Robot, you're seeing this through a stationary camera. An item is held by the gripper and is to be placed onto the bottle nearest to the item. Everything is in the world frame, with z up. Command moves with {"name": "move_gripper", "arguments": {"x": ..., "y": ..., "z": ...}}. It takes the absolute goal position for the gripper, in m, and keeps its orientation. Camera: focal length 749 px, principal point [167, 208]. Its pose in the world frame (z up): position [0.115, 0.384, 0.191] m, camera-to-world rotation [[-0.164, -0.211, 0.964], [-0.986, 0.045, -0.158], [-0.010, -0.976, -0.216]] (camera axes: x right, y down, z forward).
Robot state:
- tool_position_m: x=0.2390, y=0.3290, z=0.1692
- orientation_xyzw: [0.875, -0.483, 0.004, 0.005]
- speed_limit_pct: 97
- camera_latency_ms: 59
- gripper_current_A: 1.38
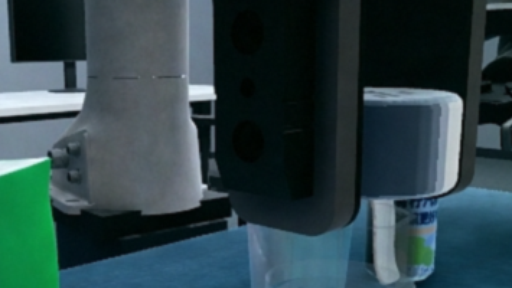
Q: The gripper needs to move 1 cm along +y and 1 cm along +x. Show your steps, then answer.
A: Now at x=0.2390, y=0.3290, z=0.1692
Move by x=0.0100, y=0.0100, z=0.0000
x: 0.2390 + 0.0100 = 0.2490
y: 0.3290 + 0.0100 = 0.3390
z: 0.1692 + 0.0000 = 0.1692
Answer: {"name": "move_gripper", "arguments": {"x": 0.2490, "y": 0.3390, "z": 0.1692}}
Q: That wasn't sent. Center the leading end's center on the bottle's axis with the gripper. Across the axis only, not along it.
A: {"name": "move_gripper", "arguments": {"x": 0.2373, "y": 0.3337, "z": 0.1692}}
